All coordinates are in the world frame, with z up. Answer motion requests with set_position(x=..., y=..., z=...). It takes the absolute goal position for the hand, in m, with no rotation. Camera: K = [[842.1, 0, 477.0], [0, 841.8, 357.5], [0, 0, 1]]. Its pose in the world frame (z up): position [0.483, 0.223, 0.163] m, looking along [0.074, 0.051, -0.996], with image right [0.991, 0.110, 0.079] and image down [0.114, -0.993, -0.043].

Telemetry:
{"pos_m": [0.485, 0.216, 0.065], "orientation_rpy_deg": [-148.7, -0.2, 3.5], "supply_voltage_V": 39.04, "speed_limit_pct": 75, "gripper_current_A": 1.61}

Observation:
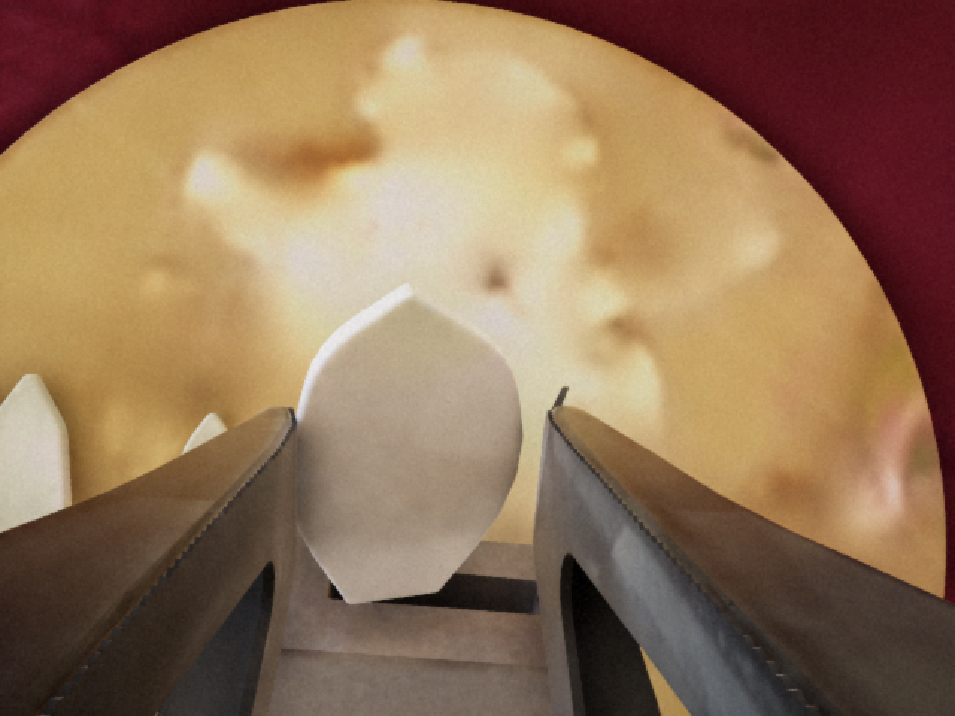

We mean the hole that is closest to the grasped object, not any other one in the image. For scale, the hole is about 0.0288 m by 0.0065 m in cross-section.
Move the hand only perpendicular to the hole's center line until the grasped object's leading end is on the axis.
set_position(x=0.491, y=0.219, z=0.060)
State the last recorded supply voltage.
39.04 V
